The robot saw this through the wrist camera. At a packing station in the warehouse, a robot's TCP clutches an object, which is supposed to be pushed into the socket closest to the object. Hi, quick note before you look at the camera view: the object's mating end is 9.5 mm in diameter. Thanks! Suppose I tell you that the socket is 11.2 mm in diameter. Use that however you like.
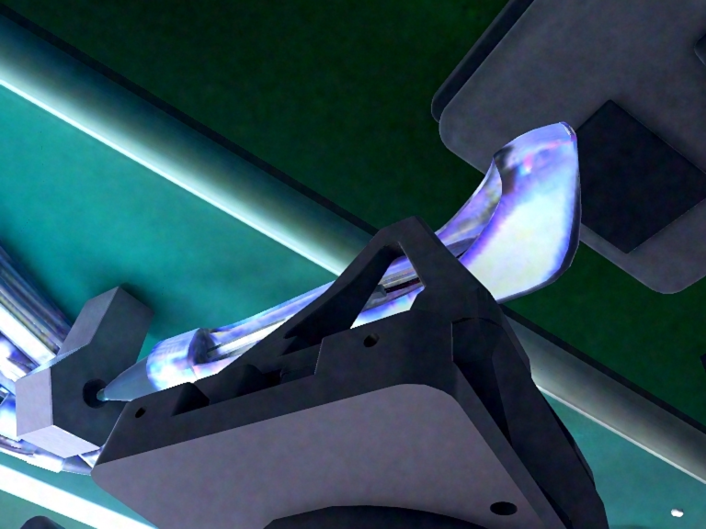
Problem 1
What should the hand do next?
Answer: Tilt the object's tail end 2° down in the image and 8° toward the camera, pivoting on its leading end. Shift the object 1.5 mm up in the image. Then guide it straight in.
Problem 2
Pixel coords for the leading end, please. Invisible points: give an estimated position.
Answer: (99, 396)
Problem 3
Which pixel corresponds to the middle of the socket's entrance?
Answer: (96, 393)
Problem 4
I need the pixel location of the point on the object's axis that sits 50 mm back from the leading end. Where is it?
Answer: (204, 355)
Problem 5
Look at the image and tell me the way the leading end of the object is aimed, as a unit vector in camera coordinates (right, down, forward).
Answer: [-0.87, 0.36, 0.33]
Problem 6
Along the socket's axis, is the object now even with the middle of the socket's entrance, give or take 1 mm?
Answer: yes
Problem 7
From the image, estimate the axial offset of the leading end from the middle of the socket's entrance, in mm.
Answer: 1.0 mm
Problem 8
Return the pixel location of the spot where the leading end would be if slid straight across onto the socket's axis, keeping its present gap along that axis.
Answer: (97, 392)
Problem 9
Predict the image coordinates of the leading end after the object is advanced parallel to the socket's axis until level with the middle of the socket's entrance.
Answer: (97, 397)
